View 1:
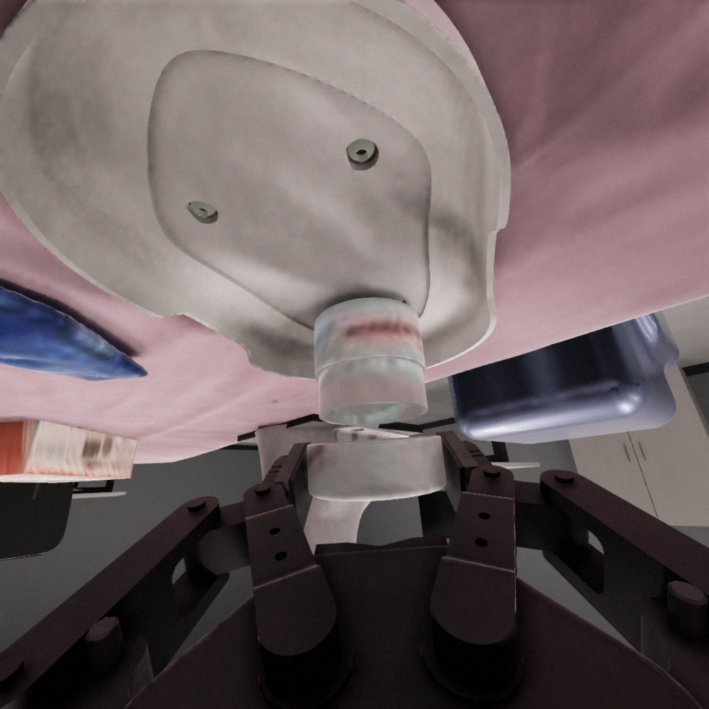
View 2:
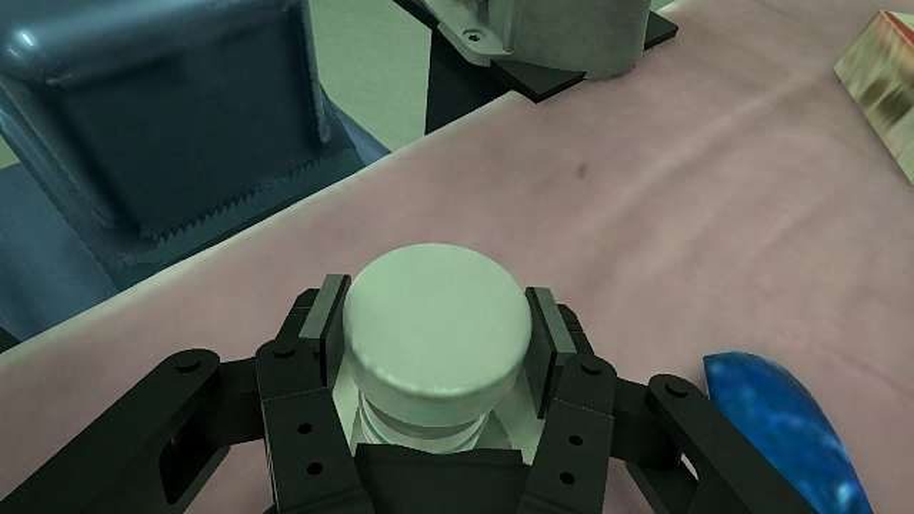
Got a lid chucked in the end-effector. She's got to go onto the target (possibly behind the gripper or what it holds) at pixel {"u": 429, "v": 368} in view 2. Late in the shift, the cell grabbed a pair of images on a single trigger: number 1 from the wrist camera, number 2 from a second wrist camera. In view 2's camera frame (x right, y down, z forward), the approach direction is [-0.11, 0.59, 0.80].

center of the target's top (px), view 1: [373, 415]
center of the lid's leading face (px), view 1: [373, 440]
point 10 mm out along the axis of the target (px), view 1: [375, 439]
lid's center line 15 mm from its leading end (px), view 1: [376, 477]
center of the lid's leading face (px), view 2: [434, 344]
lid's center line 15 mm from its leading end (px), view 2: [438, 315]
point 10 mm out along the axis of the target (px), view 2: [431, 355]
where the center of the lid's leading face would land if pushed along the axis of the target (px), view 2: [432, 357]
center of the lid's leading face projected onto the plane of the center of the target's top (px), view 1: [371, 417]

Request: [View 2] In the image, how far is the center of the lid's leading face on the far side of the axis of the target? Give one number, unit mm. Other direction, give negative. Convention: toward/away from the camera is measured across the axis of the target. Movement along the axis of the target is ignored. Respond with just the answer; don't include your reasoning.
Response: 4.3

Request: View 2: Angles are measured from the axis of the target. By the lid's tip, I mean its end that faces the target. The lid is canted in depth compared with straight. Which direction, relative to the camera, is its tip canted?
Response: Toward the camera

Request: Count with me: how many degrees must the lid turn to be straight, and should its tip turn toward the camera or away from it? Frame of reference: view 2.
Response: 8 degrees, away from the camera.

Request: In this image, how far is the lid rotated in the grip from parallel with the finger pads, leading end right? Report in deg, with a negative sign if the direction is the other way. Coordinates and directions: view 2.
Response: -1

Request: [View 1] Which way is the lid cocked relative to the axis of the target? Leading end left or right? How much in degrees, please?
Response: 0°

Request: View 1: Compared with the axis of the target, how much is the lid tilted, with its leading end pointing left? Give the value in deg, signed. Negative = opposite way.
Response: 0

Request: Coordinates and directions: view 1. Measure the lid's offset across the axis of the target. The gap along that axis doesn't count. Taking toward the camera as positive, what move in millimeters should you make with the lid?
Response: 4.2 mm

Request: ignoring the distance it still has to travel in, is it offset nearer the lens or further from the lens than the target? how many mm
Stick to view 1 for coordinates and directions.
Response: further from the lens, 4.2 mm
